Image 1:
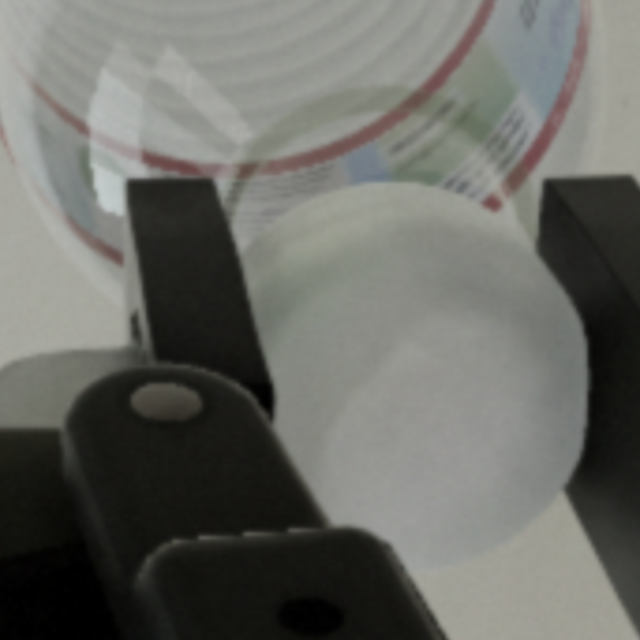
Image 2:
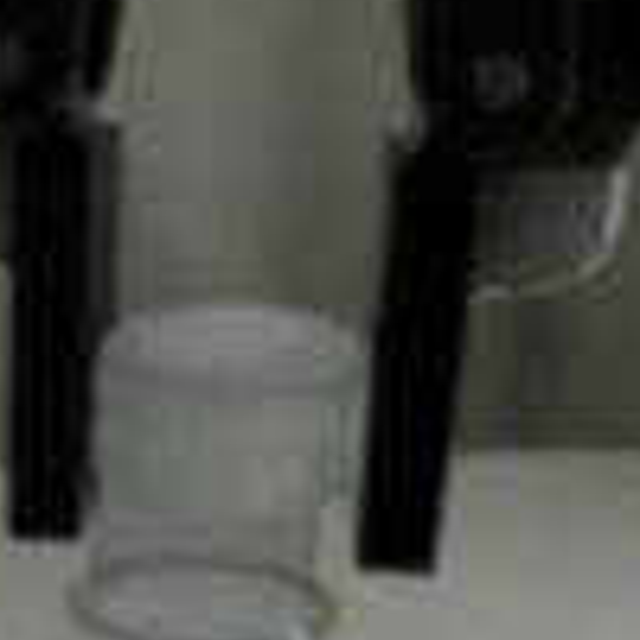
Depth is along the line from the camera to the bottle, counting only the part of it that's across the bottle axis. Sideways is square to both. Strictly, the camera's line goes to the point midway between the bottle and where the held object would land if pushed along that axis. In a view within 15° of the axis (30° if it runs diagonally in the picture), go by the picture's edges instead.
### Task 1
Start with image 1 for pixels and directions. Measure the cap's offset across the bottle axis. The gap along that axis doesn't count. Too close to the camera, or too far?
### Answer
Too far.
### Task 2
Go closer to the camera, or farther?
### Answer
Closer.
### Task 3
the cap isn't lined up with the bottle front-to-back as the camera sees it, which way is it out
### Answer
back, away from the camera
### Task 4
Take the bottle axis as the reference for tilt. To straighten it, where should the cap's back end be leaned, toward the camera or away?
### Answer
It should be leaned away from the camera.
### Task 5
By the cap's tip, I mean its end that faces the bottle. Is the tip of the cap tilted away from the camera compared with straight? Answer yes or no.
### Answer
yes
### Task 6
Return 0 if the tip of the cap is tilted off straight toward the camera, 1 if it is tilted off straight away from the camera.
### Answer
1
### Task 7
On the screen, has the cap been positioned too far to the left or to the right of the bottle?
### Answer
It has been positioned too far to the left.
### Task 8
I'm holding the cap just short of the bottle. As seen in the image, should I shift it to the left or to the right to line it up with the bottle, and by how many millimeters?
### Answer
To the right, 3 mm
